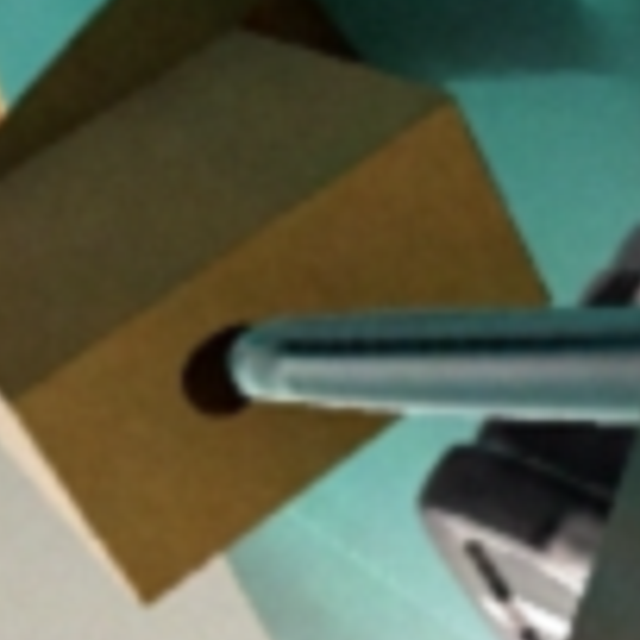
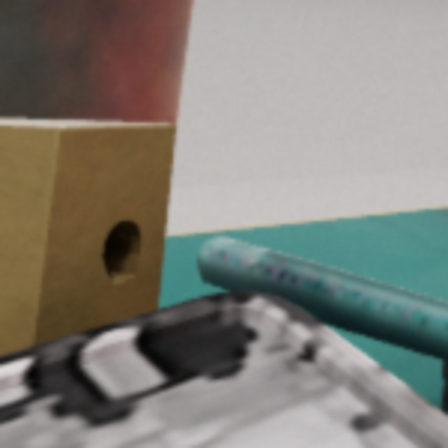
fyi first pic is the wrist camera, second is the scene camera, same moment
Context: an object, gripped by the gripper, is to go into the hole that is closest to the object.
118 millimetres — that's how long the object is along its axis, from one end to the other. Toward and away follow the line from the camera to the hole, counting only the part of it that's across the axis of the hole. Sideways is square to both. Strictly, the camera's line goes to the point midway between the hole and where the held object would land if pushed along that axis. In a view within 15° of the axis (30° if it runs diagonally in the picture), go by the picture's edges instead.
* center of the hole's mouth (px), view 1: [225, 369]
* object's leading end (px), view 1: [256, 354]
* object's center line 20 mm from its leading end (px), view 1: [395, 358]
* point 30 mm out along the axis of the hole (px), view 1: [389, 485]
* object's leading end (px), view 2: [204, 257]
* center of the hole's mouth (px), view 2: [123, 251]
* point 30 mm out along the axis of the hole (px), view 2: [306, 265]
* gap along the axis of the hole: 10.2 mm
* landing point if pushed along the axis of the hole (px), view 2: [145, 252]
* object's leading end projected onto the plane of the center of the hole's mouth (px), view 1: [208, 321]
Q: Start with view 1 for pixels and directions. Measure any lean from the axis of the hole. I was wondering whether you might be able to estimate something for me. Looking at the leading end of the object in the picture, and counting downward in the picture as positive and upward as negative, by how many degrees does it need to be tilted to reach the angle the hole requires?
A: -13.8°
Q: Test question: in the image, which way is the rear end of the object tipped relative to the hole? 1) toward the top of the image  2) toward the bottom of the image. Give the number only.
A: 1
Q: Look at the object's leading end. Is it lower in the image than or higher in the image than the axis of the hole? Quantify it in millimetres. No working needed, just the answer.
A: 4.6 mm higher
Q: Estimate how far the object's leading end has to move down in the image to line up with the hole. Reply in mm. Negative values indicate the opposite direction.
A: 4.6
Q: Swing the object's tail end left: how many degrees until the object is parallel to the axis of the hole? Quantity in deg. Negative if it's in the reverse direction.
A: 7.6
